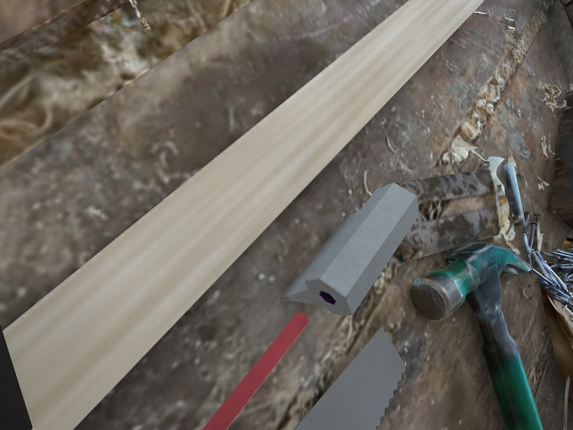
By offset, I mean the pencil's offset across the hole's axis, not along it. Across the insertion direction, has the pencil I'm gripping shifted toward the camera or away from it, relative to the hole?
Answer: It has shifted away from the camera.

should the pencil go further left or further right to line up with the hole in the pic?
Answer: further right

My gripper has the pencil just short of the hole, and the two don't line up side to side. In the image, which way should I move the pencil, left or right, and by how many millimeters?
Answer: Right, 3 mm

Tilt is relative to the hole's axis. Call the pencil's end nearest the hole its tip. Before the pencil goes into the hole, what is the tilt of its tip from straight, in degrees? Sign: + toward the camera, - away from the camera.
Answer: -8.2°
